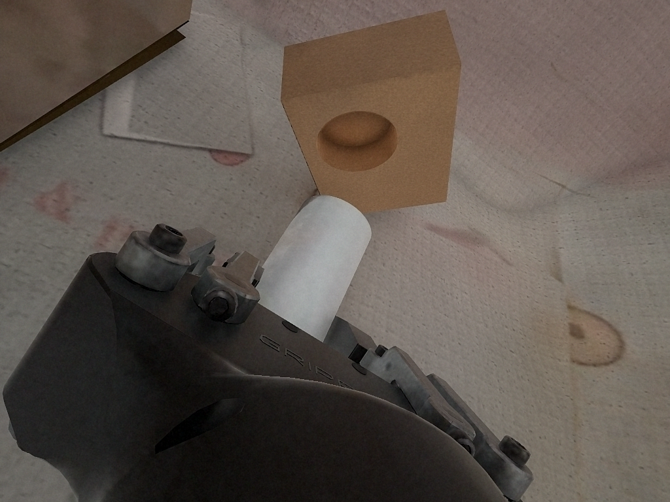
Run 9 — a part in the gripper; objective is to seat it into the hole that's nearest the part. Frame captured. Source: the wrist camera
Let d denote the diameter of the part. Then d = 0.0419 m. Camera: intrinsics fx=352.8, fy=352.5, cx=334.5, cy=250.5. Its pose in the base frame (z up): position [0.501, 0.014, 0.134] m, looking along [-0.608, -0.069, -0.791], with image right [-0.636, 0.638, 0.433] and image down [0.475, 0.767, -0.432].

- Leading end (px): [335, 223]
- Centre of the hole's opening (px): [356, 144]
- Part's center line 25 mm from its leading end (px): [316, 258]
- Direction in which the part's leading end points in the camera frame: [0.39, -0.75, 0.53]
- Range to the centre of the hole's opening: 20.3 cm
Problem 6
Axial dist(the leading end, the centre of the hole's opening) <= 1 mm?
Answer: No
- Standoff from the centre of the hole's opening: 37.4 mm
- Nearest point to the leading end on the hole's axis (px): [360, 199]
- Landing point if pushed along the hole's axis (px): [334, 171]
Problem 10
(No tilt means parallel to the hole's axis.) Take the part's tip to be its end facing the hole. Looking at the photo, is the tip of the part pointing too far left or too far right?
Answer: It's pointing too far right.
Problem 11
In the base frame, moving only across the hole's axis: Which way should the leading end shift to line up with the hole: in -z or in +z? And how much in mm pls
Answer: 24.9 mm +z
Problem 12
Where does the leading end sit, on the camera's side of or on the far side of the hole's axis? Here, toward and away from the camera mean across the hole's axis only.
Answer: Far side
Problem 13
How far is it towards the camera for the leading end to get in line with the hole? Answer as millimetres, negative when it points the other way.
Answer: 20.8
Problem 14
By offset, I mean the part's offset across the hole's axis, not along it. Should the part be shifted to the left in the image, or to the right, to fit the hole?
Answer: It should be shifted to the right.
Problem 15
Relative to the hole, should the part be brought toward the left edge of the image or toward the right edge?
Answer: It should be brought toward the right edge.
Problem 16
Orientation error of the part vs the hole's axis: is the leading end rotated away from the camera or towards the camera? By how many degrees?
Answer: 9 degrees away
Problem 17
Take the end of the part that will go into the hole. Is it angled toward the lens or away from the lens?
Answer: Away from the lens
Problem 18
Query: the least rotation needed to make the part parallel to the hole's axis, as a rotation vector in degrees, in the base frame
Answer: [3, -3, 25]
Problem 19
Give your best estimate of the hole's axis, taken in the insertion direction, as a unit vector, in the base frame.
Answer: [-0.69, -0.72, 0.00]
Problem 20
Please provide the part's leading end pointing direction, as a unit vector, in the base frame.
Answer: [-0.93, -0.36, 0.07]
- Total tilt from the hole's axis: 25 degrees
